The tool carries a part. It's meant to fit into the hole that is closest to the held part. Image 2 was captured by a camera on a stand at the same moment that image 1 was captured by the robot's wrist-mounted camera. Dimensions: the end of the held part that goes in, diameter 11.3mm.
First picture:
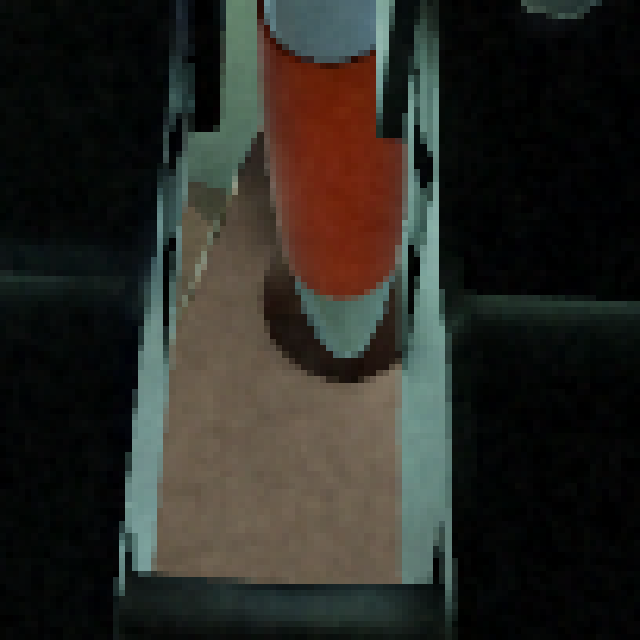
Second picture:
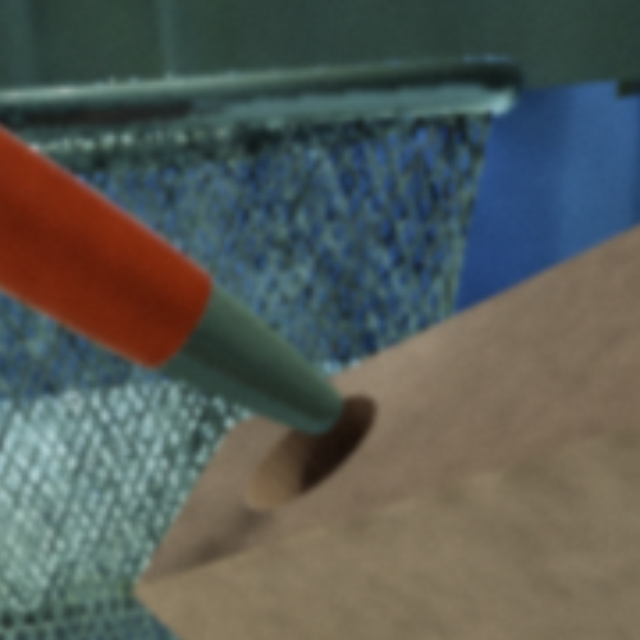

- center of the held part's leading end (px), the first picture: [346, 336]
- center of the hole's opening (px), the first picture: [342, 300]
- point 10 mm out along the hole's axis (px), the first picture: [362, 266]
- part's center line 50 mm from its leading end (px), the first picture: [333, 42]
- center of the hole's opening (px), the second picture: [307, 452]
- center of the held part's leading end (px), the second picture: [328, 415]
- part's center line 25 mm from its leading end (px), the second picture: [103, 275]
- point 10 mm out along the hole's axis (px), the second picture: [235, 378]
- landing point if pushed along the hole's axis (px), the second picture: [342, 429]
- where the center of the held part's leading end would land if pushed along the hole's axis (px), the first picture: [342, 342]
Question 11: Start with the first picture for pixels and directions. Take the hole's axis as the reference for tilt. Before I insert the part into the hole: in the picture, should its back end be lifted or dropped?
Dropped
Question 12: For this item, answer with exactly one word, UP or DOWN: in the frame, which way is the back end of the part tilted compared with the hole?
UP
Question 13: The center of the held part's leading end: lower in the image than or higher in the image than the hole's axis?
lower
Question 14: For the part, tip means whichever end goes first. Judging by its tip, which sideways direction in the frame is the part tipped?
Right
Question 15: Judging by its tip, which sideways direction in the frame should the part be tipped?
Left
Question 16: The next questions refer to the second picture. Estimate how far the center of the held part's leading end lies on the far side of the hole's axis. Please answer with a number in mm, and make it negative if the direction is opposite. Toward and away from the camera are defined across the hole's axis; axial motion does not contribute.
-1.3
